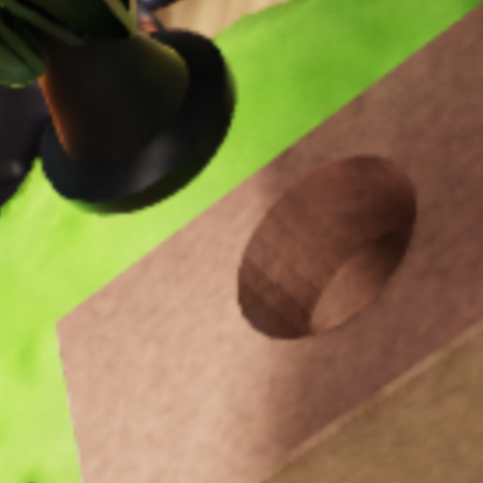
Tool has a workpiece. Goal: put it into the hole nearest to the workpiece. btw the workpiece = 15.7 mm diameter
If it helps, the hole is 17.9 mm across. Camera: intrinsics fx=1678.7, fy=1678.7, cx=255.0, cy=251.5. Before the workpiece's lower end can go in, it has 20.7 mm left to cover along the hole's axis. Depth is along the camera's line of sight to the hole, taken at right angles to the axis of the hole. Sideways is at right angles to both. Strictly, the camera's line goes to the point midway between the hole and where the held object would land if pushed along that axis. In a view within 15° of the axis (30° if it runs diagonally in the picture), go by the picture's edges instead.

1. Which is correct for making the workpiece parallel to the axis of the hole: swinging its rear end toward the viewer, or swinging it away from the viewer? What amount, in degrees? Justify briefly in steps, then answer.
Leading end at (150, 135)
10 mm back along its center line: (76, 49)
If it were straight, that would be at (60, 53)
The difference has a component of 8.3 px toward the viewer
At about 6.77 px/mm, that's 8.3 / 6.77 = 1.2 mm
Its rear end leans asin(1.2 / 10) = 7° that way, so its leading end points away from the viewer
Final answer: Away, 7°
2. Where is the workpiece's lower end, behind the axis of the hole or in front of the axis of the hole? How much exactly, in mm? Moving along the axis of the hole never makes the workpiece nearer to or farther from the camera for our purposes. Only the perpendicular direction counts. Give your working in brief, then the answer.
Leading end at (150, 135), hole at (323, 245)
Gap along the axis ≈ 20.7 mm
Pushed straight in, it lands at (310, 282)
Its miss has a component of 15.9 px toward the viewer
Scale that way ≈ 7.69 px/mm
Offset = 15.9 / 7.69 = 2.1 mm
Final answer: In front, 2.1 mm
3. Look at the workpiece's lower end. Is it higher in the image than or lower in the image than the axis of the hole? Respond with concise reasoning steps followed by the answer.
Leading end at (150, 135), hole at (323, 245)
Gap along the axis ≈ 20.7 mm
Pushed straight in, it lands at (310, 282)
Its miss has a component of 36.3 px toward the bottom of the picture
Scale that way ≈ 12.25 px/mm
Offset = 36.3 / 12.25 = 3.0 mm
Final answer: Lower
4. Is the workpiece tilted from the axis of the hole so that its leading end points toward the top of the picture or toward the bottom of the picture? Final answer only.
Down
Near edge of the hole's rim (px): (377, 293)
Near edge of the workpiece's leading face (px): (200, 185)
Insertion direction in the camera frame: [0.59, 0.54, 0.60]
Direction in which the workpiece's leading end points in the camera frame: [0.47, 0.55, 0.69]
